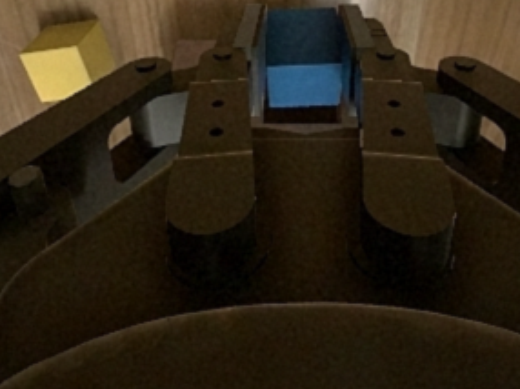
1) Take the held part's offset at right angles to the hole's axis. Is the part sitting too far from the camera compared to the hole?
Yes

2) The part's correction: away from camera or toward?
Toward the camera.

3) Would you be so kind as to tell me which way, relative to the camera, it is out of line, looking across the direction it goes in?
Away from the camera
